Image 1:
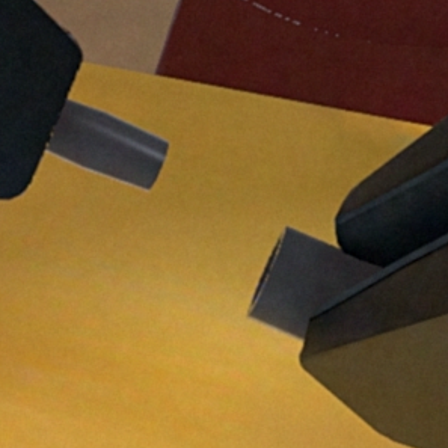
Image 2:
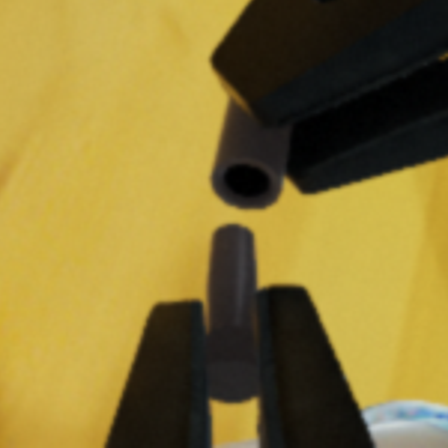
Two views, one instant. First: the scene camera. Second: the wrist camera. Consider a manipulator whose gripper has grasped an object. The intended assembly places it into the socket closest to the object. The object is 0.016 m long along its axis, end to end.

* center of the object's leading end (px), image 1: (158, 166)
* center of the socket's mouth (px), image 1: (266, 272)
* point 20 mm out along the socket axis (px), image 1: (50, 178)
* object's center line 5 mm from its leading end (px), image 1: (104, 144)
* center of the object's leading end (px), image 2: (232, 238)
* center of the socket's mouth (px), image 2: (246, 184)
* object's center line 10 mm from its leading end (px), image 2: (231, 323)
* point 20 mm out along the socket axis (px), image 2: (214, 333)
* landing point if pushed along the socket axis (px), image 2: (250, 155)
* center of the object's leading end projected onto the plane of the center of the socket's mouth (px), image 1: (289, 222)
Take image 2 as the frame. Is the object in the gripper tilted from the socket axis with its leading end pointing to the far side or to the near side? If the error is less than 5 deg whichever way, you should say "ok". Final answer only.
ok
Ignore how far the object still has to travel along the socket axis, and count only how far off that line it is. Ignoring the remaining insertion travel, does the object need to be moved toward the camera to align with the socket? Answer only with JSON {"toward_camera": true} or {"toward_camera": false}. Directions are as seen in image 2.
{"toward_camera": false}
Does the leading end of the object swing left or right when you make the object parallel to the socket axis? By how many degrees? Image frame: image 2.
9 deg right
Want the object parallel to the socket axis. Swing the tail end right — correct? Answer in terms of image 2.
no
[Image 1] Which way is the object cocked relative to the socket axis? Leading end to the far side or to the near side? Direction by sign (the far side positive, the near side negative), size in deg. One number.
9
